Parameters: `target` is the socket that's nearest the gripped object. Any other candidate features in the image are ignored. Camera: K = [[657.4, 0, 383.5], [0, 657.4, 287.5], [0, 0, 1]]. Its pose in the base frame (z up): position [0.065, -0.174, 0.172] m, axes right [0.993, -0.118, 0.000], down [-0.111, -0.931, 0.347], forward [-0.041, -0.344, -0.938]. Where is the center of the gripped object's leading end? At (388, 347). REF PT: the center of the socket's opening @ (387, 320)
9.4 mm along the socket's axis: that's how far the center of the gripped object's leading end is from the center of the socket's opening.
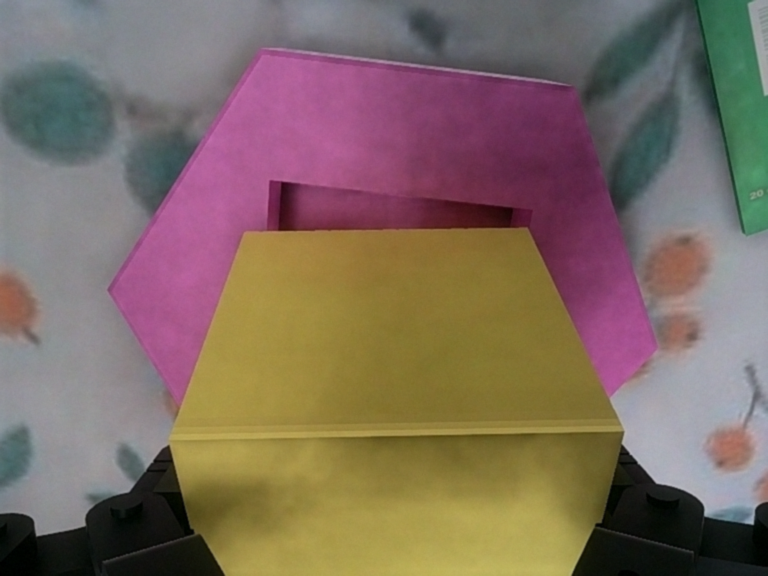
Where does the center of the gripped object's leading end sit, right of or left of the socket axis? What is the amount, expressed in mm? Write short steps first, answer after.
Leading end at (388, 347), socket at (387, 320)
Gap along the axis ≈ 9.4 mm
Pushed straight in, it lands at (388, 332)
Its miss has a component of 0.8 px right
Scale that way ≈ 3.53 px/mm
Offset = 0.8 / 3.53 = 0.2 mm
Final answer: 0.2 mm right

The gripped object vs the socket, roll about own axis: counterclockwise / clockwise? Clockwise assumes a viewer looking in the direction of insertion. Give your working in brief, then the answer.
Across its leading end, its midline runs from (260, 349) to (516, 345)
Matched to the socket, that would run from (259, 336) to (514, 358)
So it's rolled about 7° counterclockwise
Final answer: Counterclockwise

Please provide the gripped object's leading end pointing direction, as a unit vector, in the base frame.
[0.01, 0.21, -0.98]

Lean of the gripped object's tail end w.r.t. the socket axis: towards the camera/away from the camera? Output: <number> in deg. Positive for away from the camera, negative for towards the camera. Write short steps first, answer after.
Leading end at (388, 347)
50 mm back along its center line: (392, 494)
If it were straight, that would be at (390, 455)
The difference has a component of 42.8 px away from the camera
At about 4.14 px/mm, that's 42.8 / 4.14 = 10.3 mm
Its tail end leans asin(10.3 / 50) = 12° that way, so its leading end points towards the camera
Final answer: 12

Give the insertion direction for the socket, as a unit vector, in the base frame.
[0.00, 0.00, -1.00]

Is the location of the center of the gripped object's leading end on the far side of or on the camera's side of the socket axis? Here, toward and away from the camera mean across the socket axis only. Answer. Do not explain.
Far side

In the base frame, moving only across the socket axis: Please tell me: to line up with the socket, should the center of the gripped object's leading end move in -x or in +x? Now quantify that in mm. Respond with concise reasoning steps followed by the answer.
Move right ≈ -0.2 mm, along [0.99, -0.10, 0.00]
Move away from the camera ≈ -3.9 mm, along [-0.10, -0.99, 0.00]
x: -0.2 × 0.99 + -3.9 × -0.1 = 0.2 mm
Final answer: 0.2 mm +x

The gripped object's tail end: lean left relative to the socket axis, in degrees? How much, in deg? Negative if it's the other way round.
0

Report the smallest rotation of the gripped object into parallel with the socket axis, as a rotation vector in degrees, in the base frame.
[-12, 1, 0]
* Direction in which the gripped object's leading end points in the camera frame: [-0.01, -0.53, 0.85]
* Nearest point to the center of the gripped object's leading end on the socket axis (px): (387, 333)
